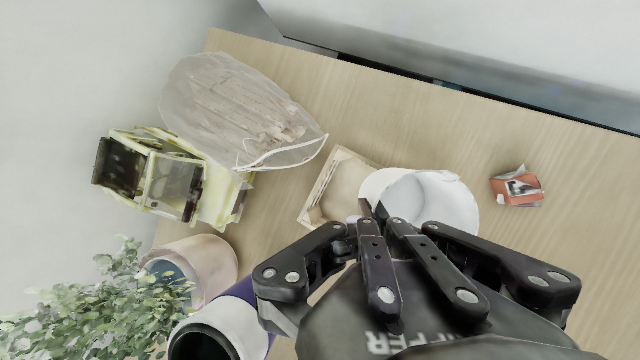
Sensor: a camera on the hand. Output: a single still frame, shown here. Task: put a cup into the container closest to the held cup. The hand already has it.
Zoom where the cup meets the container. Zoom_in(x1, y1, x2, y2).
zoom_in(210, 70, 500, 360)
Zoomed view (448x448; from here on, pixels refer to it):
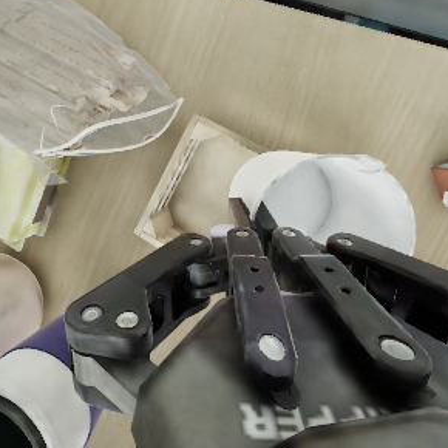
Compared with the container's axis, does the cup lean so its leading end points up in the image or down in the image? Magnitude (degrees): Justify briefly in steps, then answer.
Leading end at (275, 197)
50 mm back along its center line: (302, 216)
If it were straight, that would be at (281, 209)
The difference has a component of 6.8 px down in the image
At about 1.83 px/mm, that's 6.8 / 1.83 = 3.7 mm
Its back end leans asin(3.7 / 50) = 4° that way, so its leading end points up in the image
Answer: up, 4°
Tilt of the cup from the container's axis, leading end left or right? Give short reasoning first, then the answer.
Leading end at (275, 197)
50 mm back along its center line: (302, 216)
If it were straight, that would be at (281, 209)
The difference has a component of 21.5 px right
At about 1.97 px/mm, that's 21.5 / 1.97 = 10.9 mm
Its back end leans asin(10.9 / 50) = 13° that way, so its leading end points left
Answer: left
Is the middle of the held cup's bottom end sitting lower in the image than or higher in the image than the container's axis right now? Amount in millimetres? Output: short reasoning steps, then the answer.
Leading end at (275, 197), container at (252, 225)
Gap along the axis ≈ 12.7 mm
Pushed straight in, it lands at (274, 195)
Its miss has a component of 31.6 px up in the image
Scale that way ≈ 1.34 px/mm
Offset = 31.6 / 1.34 = 23.6 mm
Answer: higher, 23.6 mm
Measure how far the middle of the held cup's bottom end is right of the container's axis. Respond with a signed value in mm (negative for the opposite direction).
15.0
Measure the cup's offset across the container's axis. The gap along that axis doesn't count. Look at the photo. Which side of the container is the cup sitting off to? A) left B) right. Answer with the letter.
B
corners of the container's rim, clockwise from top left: (197, 121), (389, 220), (311, 336), (140, 230)
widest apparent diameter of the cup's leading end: 94 px
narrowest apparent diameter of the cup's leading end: 90 px
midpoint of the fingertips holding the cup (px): (241, 214)
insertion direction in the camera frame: [0.25, -0.05, 0.97]
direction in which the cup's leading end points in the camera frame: [0.04, -0.13, 0.99]
